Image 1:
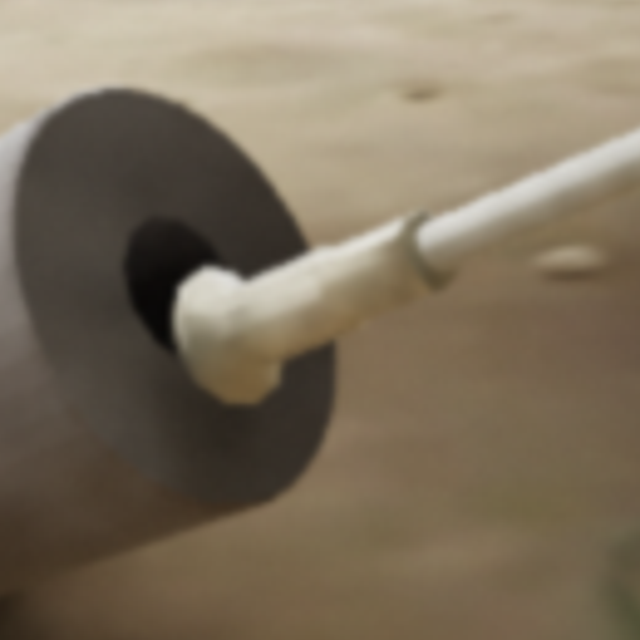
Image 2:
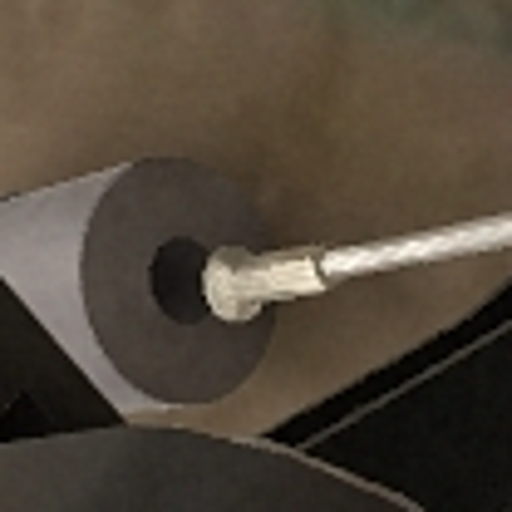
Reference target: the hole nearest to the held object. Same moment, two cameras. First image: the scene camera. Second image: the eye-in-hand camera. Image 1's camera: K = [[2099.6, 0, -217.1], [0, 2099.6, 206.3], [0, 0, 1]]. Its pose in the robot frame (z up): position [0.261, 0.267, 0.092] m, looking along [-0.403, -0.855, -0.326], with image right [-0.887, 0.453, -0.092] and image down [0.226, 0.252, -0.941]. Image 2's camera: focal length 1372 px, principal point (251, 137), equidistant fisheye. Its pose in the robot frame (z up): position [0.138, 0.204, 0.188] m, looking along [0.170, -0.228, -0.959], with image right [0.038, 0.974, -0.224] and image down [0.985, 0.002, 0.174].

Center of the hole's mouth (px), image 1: (182, 289)
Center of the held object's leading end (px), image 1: (207, 345)
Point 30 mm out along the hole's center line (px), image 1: (554, 114)
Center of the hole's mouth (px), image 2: (185, 280)
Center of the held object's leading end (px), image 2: (224, 285)
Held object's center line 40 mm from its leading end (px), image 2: (481, 235)
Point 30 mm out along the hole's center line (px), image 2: (364, 248)
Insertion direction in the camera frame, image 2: [-0.65, 0.19, 0.74]
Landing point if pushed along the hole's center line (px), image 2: (215, 287)
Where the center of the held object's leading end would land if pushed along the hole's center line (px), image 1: (188, 353)
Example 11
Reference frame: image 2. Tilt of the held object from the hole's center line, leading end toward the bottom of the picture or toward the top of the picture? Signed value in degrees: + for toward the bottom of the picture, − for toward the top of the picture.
0.9
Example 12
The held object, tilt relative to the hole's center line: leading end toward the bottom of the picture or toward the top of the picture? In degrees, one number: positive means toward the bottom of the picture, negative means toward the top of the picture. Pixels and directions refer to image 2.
0.9
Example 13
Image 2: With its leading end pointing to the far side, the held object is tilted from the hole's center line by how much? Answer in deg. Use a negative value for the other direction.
-0.2
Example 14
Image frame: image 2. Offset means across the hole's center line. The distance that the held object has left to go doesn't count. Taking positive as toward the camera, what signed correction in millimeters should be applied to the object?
+4.4 mm
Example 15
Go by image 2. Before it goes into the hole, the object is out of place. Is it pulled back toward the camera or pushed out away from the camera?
Pushed out
